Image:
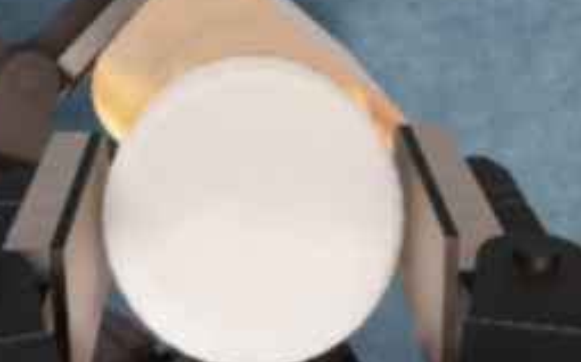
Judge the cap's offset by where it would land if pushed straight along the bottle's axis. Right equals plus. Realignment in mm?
0.6 mm
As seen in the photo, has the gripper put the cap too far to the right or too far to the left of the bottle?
It has put it too far to the left.
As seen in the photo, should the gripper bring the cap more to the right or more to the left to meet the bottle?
It should bring it more to the right.
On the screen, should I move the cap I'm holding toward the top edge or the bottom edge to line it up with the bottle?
top
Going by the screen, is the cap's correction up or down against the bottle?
The correction is up on the screen.
